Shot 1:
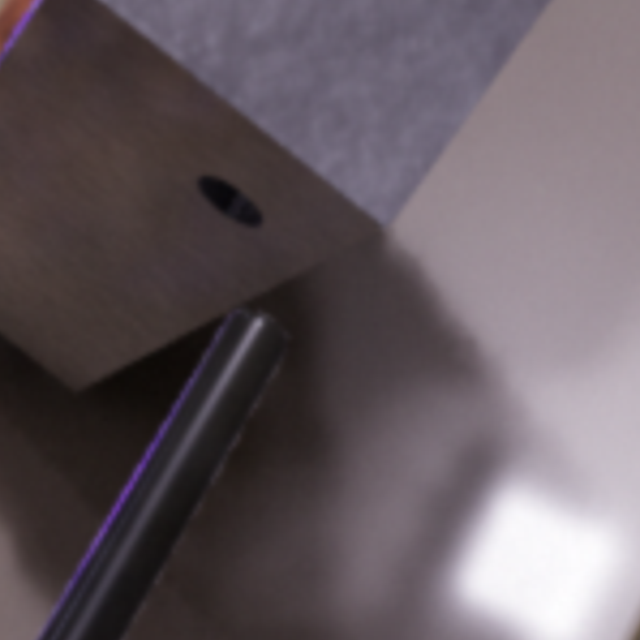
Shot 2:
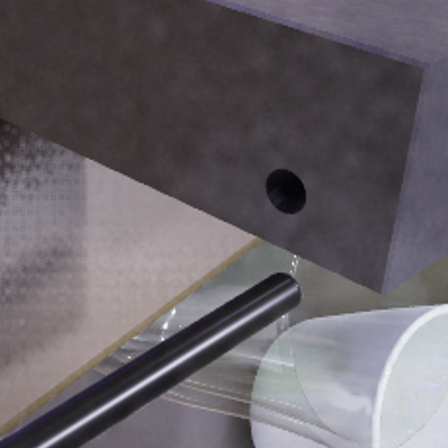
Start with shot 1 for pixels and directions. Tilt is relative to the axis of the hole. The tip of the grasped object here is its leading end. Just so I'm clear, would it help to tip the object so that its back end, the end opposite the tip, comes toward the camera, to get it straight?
Yes
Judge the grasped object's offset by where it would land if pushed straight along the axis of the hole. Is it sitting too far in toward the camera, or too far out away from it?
Too far in toward the camera
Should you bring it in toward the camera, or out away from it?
Out away from it
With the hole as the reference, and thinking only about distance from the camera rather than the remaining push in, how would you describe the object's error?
Closer to the camera than the target
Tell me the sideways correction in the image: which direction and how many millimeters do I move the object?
Left, 6.9 mm
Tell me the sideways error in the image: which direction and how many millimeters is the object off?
Right, 6.9 mm
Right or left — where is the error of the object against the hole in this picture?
Right
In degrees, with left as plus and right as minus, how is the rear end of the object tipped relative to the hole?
-6°
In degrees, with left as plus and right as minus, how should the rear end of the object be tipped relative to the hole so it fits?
+6°
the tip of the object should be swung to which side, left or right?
right
